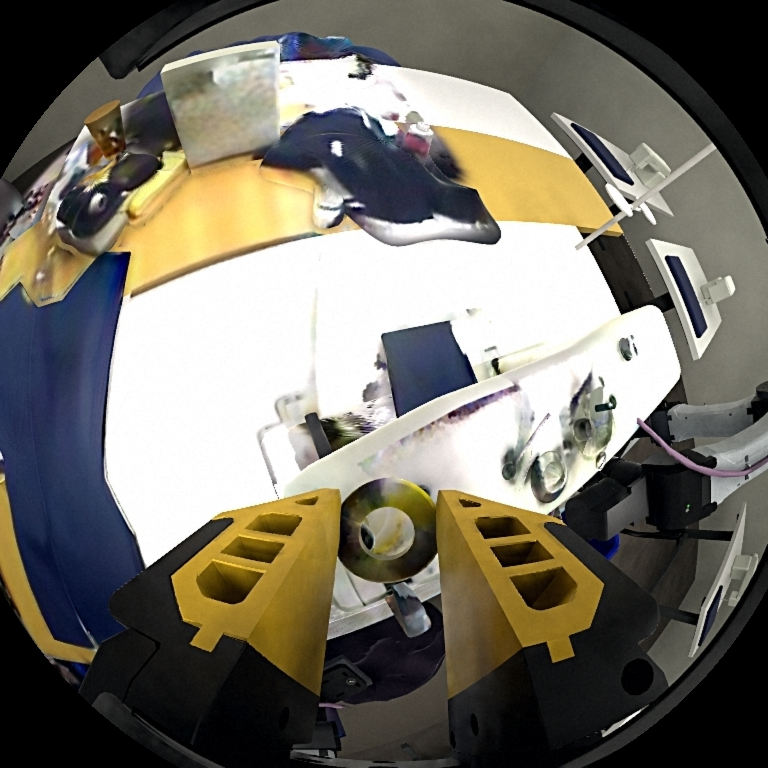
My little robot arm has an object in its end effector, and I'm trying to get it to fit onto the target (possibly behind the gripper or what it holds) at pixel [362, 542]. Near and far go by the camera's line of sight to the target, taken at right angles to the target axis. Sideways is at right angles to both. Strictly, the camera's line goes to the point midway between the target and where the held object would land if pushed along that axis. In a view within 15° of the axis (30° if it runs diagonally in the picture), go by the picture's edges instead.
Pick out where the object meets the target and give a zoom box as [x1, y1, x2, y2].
[290, 450, 470, 630]
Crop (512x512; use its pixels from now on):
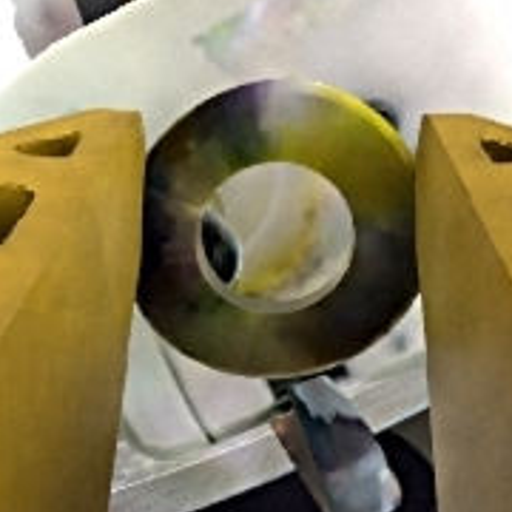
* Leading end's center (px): (273, 228)
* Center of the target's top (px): (205, 262)
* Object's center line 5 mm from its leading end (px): (272, 238)
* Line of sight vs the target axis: 21°
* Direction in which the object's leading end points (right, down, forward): [0.03, 0.26, 0.97]
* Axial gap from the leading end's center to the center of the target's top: 16.3 mm
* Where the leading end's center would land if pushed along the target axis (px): (243, 196)
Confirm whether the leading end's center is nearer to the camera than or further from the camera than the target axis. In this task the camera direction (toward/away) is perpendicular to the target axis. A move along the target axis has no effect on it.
Nearer
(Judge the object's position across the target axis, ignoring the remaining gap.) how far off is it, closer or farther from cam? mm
closer, 4.9 mm
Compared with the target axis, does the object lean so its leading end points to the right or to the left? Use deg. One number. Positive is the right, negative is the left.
11
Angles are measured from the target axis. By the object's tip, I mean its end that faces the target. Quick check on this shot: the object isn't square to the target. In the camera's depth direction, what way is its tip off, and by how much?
Away from the camera, 12°
